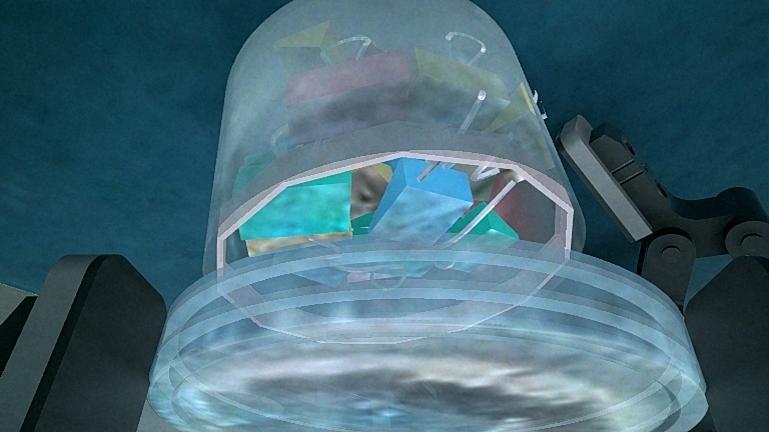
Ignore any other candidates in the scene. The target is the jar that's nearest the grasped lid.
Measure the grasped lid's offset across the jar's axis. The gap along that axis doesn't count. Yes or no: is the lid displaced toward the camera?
Yes

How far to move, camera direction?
11.7 mm away from the camera.

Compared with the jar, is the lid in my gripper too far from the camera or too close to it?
It's too close to the camera.

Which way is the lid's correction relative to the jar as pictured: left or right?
Left

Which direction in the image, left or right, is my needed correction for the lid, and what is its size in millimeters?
Left, 1.9 mm

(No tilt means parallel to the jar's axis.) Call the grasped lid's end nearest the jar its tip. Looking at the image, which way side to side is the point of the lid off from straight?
Right

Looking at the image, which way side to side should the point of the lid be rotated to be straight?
Left

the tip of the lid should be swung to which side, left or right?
left
